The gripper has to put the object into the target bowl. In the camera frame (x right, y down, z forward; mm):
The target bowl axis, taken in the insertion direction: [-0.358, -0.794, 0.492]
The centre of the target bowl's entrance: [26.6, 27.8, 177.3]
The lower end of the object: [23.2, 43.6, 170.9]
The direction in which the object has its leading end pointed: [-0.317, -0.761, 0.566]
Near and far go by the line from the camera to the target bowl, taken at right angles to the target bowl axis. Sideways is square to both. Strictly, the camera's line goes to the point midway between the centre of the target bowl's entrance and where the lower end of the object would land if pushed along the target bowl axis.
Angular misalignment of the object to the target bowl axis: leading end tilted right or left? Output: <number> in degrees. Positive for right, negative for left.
1
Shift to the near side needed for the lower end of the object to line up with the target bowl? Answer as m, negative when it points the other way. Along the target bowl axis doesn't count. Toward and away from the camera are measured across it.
0.0004
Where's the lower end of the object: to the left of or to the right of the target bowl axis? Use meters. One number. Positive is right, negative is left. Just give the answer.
-0.0096
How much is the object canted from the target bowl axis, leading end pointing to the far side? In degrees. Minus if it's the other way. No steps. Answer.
5
